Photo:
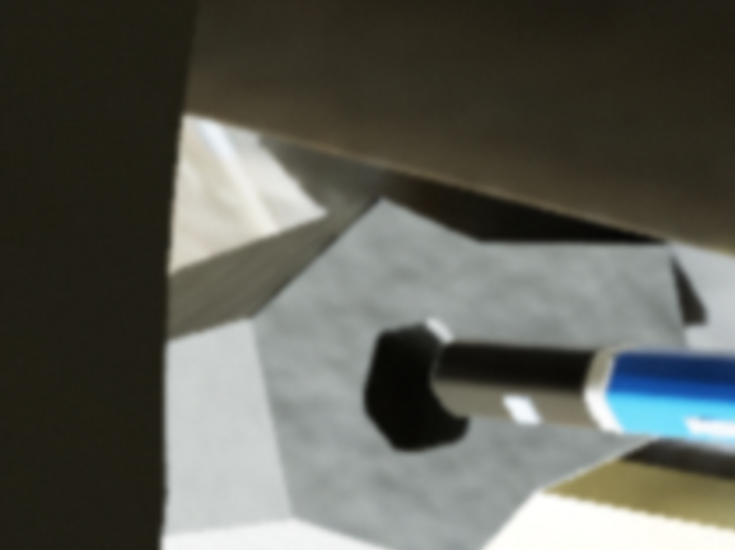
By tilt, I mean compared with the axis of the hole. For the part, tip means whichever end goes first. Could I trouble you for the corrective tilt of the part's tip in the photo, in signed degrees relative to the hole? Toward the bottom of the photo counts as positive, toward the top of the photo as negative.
+10°
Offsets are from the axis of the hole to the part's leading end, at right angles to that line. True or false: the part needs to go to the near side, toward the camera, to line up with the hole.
False
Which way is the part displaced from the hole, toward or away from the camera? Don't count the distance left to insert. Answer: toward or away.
toward
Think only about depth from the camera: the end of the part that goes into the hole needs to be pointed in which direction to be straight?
Away from the camera
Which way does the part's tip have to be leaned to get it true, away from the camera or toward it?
Away
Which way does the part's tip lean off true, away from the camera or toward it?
Toward
